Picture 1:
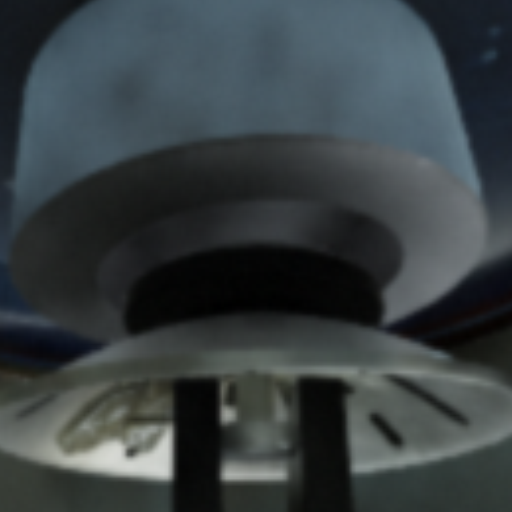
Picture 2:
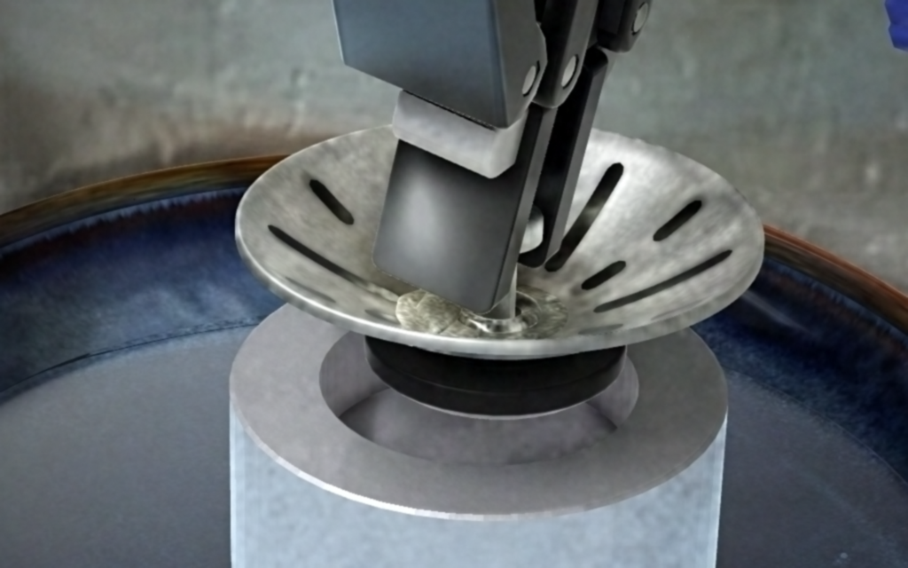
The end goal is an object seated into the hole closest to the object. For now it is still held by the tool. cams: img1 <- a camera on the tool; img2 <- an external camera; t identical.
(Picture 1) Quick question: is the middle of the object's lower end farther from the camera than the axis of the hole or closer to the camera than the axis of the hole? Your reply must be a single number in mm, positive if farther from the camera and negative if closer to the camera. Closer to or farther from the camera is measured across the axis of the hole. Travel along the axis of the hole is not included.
-2.5
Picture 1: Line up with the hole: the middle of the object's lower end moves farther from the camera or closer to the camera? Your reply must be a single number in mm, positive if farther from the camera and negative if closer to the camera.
2.5
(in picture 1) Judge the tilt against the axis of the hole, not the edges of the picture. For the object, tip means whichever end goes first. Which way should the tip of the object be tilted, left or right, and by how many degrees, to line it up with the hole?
Left, 3.2 degrees
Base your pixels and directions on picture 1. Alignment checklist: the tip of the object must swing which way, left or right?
left
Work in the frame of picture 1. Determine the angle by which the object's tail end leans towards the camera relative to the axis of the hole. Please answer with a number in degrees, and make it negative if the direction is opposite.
-1.0
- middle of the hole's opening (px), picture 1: (251, 279)
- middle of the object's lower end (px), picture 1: (252, 286)
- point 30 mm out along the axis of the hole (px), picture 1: (268, 456)
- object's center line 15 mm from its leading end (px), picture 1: (255, 375)
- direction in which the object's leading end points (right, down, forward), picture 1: [-0.03, -0.93, 0.37]
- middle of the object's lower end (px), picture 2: (494, 369)
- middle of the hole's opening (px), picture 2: (479, 379)
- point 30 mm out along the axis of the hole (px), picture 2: (484, 215)
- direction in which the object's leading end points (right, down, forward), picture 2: [-0.03, 0.90, 0.44]
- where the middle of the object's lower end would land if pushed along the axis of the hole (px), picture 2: (493, 382)
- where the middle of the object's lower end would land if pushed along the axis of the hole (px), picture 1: (251, 273)
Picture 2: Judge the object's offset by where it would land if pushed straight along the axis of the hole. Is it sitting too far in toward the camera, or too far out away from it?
Too far in toward the camera
